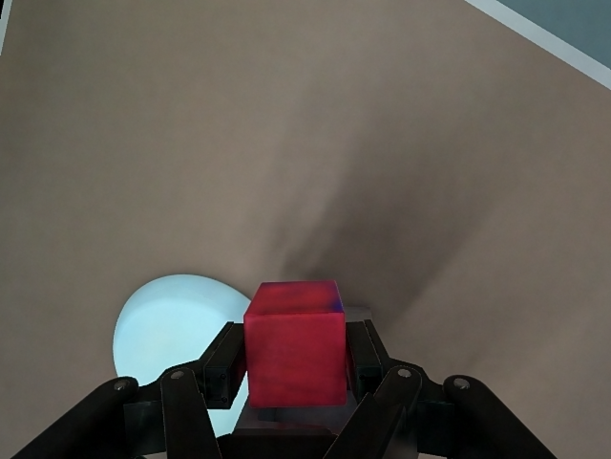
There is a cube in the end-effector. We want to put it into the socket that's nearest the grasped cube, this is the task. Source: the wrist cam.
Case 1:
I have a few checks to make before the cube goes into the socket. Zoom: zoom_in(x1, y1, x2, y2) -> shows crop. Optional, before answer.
zoom_in(150, 179, 430, 459)
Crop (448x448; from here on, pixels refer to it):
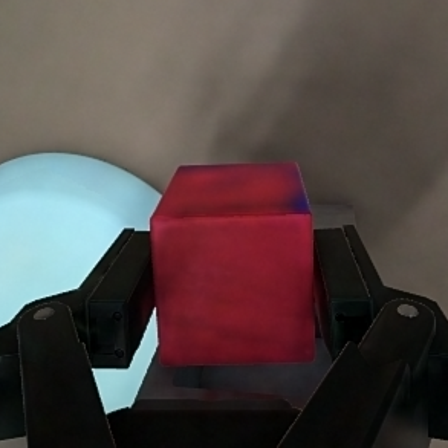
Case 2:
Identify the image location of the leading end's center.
(240, 315)
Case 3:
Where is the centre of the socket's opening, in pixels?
(262, 327)
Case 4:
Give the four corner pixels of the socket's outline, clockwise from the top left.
(209, 276), (332, 282), (338, 399), (170, 386)
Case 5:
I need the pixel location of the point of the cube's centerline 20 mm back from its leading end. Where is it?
(237, 263)
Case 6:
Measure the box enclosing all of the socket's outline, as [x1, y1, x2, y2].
[170, 276, 338, 399]
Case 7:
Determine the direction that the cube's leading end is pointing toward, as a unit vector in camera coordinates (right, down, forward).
[0.04, 0.99, 0.13]
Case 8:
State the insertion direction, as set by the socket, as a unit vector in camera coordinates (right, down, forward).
[0.06, 0.97, 0.22]
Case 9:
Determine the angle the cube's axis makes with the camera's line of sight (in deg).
55
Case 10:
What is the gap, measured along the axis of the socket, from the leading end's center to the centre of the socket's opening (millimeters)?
5.2
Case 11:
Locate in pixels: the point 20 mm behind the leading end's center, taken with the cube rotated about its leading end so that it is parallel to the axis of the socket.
(236, 266)
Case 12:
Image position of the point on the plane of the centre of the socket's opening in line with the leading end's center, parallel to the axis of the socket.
(241, 327)
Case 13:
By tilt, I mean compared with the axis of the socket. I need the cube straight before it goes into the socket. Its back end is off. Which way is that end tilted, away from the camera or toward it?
Away from the camera.
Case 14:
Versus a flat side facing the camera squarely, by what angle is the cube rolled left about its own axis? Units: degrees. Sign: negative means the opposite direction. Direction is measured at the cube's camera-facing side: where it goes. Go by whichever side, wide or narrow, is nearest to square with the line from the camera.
4
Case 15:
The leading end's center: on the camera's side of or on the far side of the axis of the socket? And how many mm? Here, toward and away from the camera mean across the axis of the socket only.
0.8 mm to the far side
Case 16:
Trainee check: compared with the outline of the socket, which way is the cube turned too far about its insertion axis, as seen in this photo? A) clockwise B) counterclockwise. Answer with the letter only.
B
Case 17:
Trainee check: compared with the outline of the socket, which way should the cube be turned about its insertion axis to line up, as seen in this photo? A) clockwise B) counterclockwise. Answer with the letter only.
A
